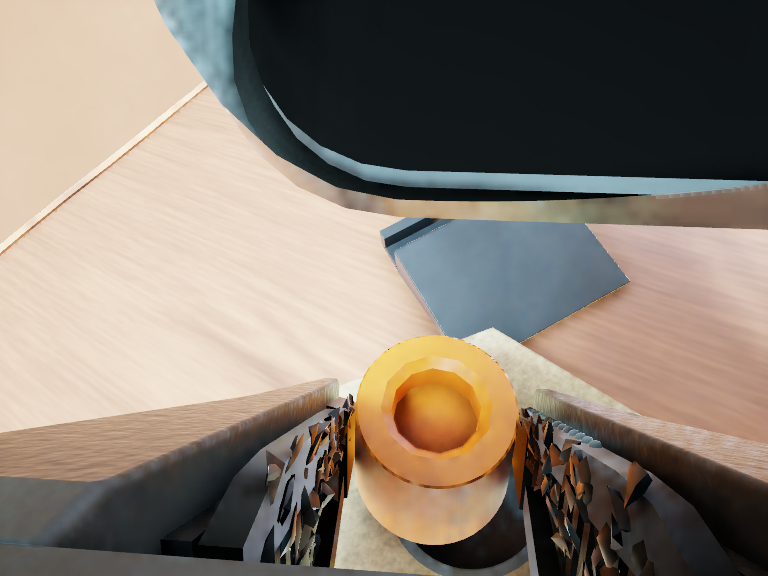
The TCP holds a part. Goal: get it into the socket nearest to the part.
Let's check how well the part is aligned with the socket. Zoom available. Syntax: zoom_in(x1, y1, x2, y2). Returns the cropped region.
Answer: zoom_in(260, 246, 590, 576)
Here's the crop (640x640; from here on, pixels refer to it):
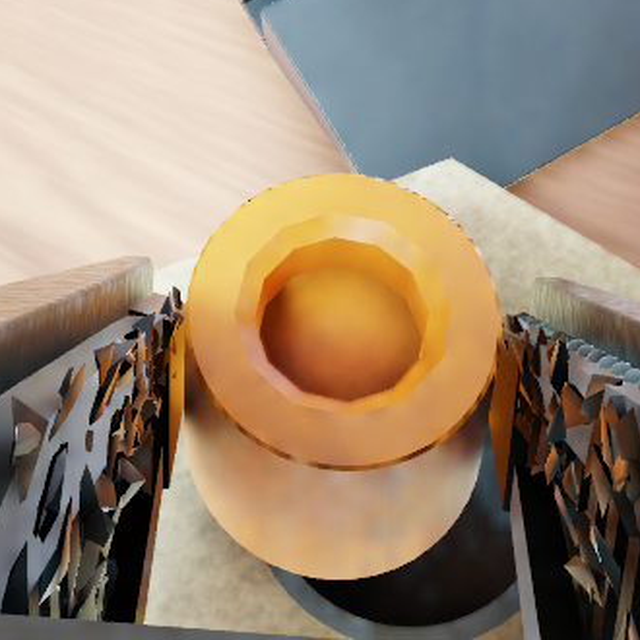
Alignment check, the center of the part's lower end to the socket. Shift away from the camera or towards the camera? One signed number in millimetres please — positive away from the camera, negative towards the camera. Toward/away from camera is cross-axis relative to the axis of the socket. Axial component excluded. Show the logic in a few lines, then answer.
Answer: Leading end at (331, 419), socket at (404, 470)
Gap along the axis ≈ 13.2 mm
Pushed straight in, it lands at (350, 463)
Its miss has a component of 25.2 px away from the camera
Scale that way ≈ 9.23 px/mm
Offset = 25.2 / 9.23 = 2.7 mm
Final answer: -2.7
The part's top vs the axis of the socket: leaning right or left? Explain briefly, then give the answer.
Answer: Leading end at (331, 419)
20 mm back along its center line: (338, 345)
If it were straight, that would be at (294, 333)
The difference has a component of 36.8 px right
At about 11.63 px/mm, that's 36.8 / 11.63 = 3.2 mm
Its top leans asin(3.2 / 20) = 9° that way, so its leading end points left
Final answer: right
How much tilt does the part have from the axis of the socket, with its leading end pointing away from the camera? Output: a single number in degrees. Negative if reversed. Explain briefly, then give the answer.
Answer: Leading end at (331, 419)
20 mm back along its center line: (338, 345)
If it were straight, that would be at (294, 333)
The difference has a component of 24.7 px towards the camera
At about 10.74 px/mm, that's 24.7 / 10.74 = 2.3 mm
Its top leans asin(2.3 / 20) = 7° that way, so its leading end points away from the camera
Final answer: 7
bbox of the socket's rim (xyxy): [264, 336, 553, 625]
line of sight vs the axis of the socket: 19°
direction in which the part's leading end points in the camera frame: [0.04, 0.57, 0.82]
